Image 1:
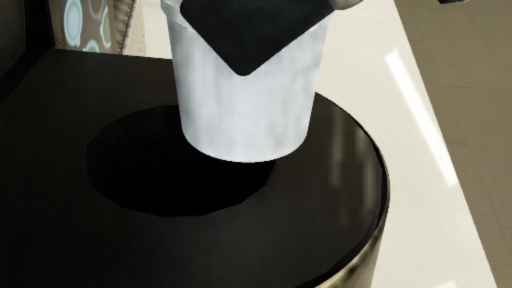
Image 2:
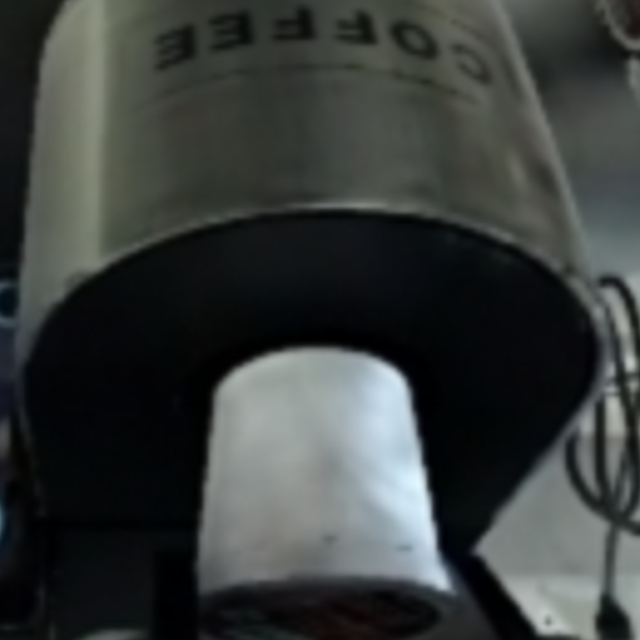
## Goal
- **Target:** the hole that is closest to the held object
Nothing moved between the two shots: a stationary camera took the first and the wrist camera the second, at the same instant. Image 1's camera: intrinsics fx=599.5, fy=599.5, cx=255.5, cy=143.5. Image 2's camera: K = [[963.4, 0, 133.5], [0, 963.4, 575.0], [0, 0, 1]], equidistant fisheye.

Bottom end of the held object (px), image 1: [244, 131]
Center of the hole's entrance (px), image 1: [181, 154]
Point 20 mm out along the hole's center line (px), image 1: [179, 95]
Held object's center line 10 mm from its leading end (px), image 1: [245, 101]
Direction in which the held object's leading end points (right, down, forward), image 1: [-0.03, 0.84, 0.55]
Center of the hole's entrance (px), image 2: [309, 402]
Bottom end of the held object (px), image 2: [310, 390]
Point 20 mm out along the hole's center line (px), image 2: [316, 490]
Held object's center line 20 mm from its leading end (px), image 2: [315, 488]
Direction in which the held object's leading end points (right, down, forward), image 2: [0.03, -0.95, 0.31]
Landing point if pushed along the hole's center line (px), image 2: [307, 356]
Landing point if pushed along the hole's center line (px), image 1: [243, 153]
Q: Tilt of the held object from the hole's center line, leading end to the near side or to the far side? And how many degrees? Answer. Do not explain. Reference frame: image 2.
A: 1° to the near side
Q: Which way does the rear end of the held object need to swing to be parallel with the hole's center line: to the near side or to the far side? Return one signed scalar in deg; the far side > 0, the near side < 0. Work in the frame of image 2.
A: -1
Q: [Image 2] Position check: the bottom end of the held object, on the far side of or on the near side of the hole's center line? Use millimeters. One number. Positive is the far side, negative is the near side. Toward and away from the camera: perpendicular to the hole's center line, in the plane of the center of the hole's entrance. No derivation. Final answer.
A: -18
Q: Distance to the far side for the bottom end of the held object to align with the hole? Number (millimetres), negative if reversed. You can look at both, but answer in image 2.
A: 18
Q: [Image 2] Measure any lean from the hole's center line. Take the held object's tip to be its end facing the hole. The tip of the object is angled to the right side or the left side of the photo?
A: It is angled to the right side.
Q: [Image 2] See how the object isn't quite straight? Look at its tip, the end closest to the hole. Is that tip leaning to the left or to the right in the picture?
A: Right
